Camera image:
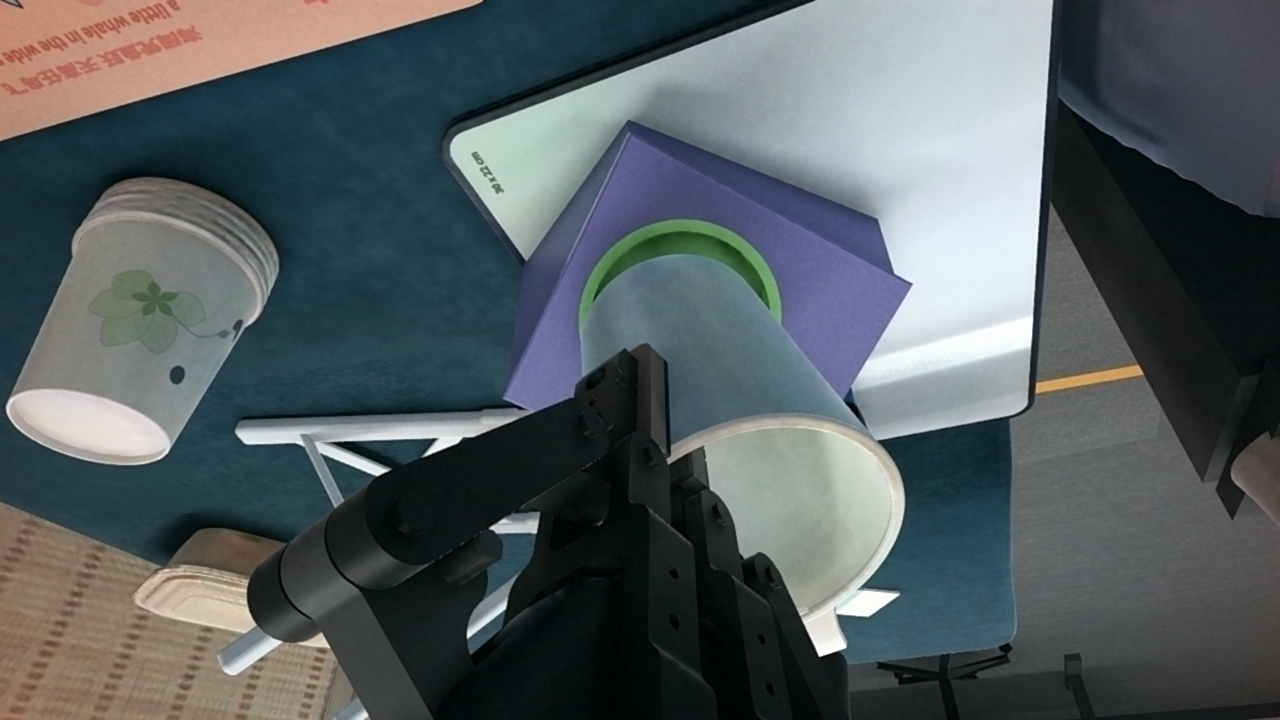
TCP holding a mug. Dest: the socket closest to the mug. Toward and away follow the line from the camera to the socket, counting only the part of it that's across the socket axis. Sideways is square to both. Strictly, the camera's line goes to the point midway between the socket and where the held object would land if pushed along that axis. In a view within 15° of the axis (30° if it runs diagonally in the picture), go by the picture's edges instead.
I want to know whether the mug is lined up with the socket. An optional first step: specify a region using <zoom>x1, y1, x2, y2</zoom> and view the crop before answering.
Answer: <zoom>360, 140, 850, 630</zoom>
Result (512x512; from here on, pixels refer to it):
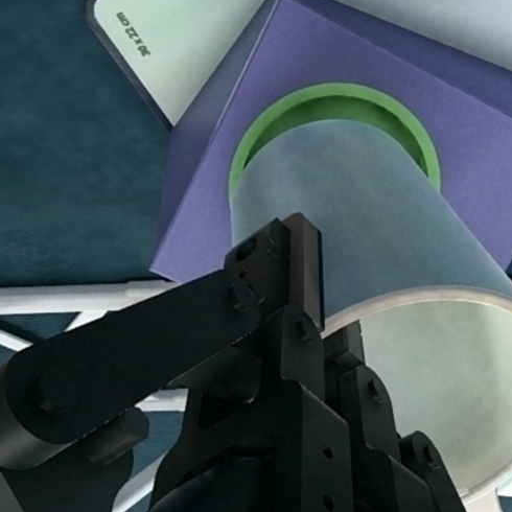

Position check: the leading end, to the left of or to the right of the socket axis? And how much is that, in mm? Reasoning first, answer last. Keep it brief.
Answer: Leading end at [325, 204], socket at [335, 190]
Gap along the axis ≈ 10.2 mm
Pushed straight in, it lands at [322, 196]
Its miss has a component of 14.7 px to the left
Scale that way ≈ 2.81 px/mm
Offset = 14.7 / 2.81 = 5.2 mm
Answer: left, 5.2 mm

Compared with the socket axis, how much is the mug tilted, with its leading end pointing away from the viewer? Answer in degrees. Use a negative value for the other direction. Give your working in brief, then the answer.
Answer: If it were straight, the mug would be seen about 16° from end-on
It's seen about 33° from end-on
Its tail end leans 33 - 16 = 17° away from the viewer, so its leading end points toward the viewer
Answer: -17

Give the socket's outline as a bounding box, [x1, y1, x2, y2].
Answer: [240, 95, 428, 279]

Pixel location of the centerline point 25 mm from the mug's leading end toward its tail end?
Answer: [341, 244]

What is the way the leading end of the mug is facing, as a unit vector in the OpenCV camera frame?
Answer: [-0.16, -0.54, 0.82]

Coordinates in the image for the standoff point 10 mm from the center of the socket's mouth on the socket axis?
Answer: [339, 197]

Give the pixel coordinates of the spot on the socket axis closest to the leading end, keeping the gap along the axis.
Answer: [339, 197]
